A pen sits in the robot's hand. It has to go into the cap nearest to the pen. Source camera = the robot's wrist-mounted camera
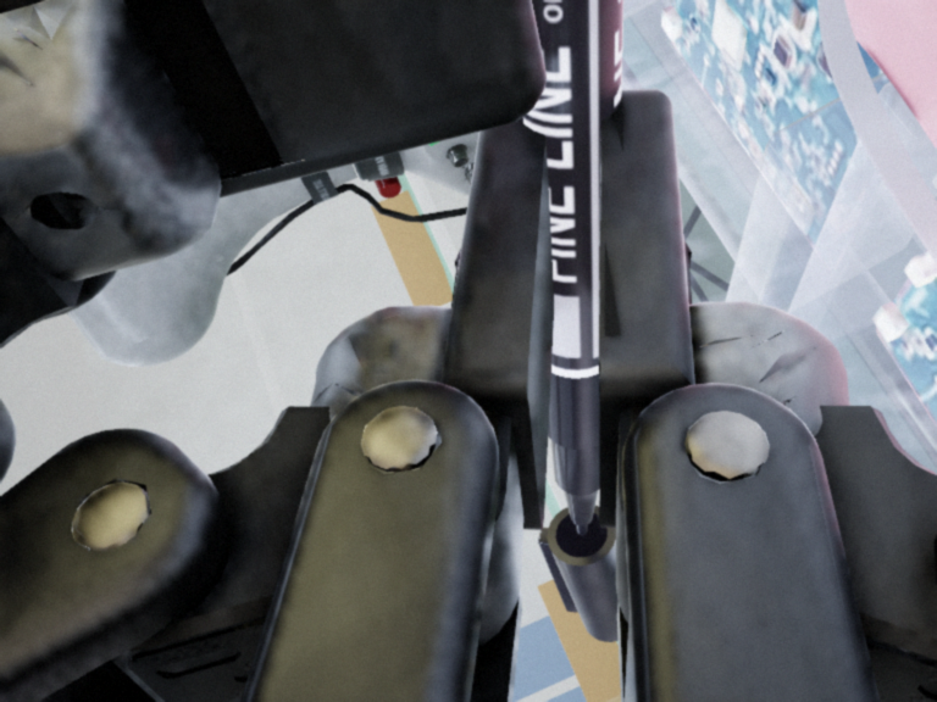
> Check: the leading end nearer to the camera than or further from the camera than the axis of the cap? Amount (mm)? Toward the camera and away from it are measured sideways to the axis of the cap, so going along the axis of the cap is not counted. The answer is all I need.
Nearer, 2 mm
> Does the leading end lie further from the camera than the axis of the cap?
No
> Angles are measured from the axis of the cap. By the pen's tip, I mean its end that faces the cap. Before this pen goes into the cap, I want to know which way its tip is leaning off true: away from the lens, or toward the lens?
Toward the lens
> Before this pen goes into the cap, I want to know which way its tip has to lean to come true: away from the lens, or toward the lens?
Away from the lens
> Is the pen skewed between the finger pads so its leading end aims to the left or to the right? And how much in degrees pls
0 deg
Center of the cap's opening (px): (581,533)
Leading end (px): (582,534)
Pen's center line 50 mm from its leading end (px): (575,286)
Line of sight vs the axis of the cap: 30 deg
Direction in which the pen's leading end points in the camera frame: [0.11, 0.71, 0.70]
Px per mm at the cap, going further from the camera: 5.7
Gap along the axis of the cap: 3 mm
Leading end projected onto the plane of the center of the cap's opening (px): (585,542)
